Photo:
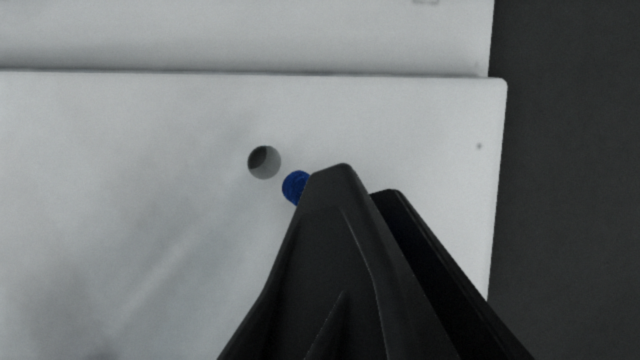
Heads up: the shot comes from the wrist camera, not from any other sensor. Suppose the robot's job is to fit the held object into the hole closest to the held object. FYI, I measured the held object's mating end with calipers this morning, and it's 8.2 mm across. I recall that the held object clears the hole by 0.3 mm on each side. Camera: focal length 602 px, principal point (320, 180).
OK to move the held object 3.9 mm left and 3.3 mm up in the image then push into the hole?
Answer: Not yet. Tilt the held object's back end 7 degrees left and 5 degrees up in the image, pivoting on its leading end. Then make that move, and guide it straight in.
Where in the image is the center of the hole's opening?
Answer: (264, 162)
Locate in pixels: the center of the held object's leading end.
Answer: (296, 185)
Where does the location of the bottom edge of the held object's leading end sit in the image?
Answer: (295, 201)
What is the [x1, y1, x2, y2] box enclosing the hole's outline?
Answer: [248, 145, 280, 178]
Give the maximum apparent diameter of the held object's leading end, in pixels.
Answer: 33 px
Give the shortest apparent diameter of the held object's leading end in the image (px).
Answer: 28 px
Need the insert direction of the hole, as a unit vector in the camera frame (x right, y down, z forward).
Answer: [-0.35, -0.21, 0.91]
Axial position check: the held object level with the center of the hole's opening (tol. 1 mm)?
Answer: No
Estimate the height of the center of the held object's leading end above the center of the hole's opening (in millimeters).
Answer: 14.5 mm
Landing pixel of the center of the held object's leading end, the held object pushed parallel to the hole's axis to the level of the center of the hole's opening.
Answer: (278, 173)
